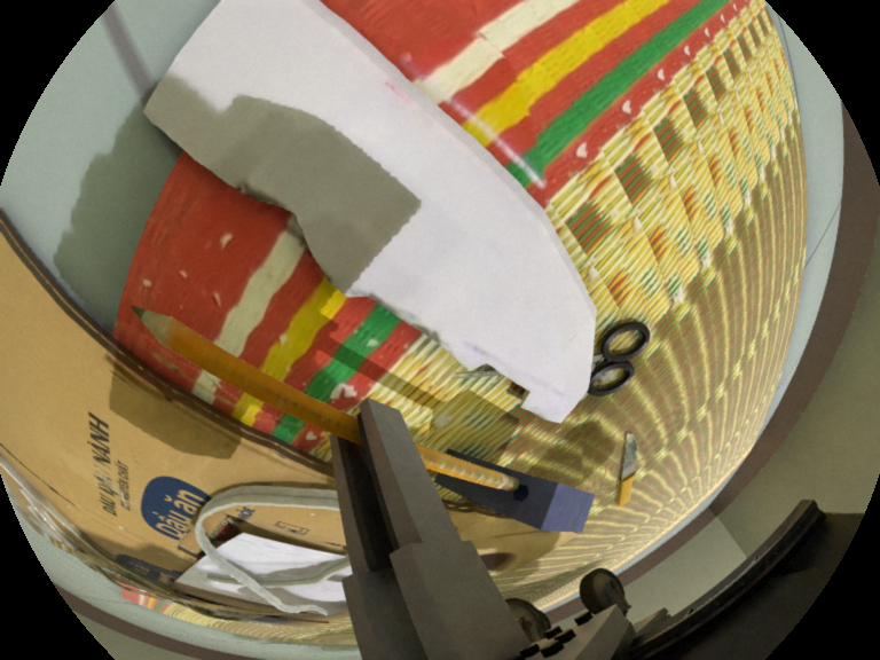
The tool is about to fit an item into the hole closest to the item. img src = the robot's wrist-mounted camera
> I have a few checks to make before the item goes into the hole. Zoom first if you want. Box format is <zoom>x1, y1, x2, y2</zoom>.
<zoom>440, 420, 560, 540</zoom>
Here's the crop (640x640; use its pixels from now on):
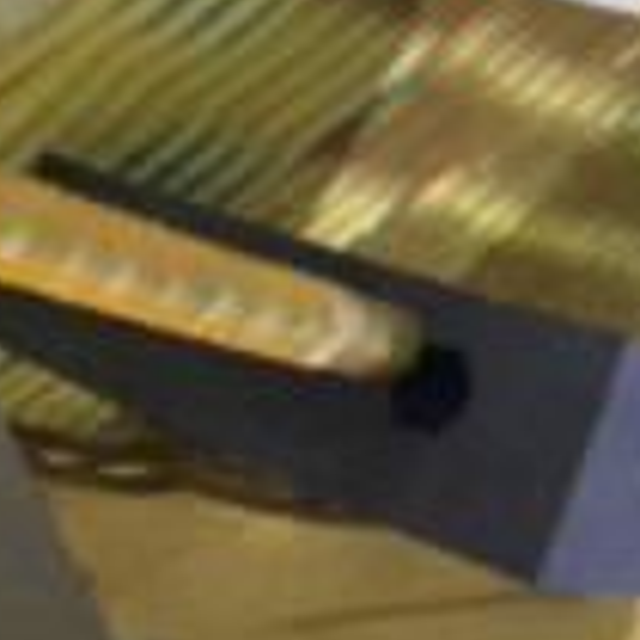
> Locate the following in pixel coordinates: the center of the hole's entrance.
(429,389)
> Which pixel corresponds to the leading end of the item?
(392,345)
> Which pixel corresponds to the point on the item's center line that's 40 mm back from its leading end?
(90,255)
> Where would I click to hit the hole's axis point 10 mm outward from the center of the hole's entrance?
(367,372)
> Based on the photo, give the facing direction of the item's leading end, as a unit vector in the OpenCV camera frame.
[0.70, 0.49, 0.52]
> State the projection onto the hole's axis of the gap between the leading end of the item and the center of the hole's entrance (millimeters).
3 mm
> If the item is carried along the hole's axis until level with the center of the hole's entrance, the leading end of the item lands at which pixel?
(408,350)
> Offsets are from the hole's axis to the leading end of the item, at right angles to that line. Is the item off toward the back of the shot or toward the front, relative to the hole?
Toward the back
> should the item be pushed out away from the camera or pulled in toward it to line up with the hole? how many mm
pulled in toward the camera, 4 mm
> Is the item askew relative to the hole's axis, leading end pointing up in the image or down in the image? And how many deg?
up, 0.8°
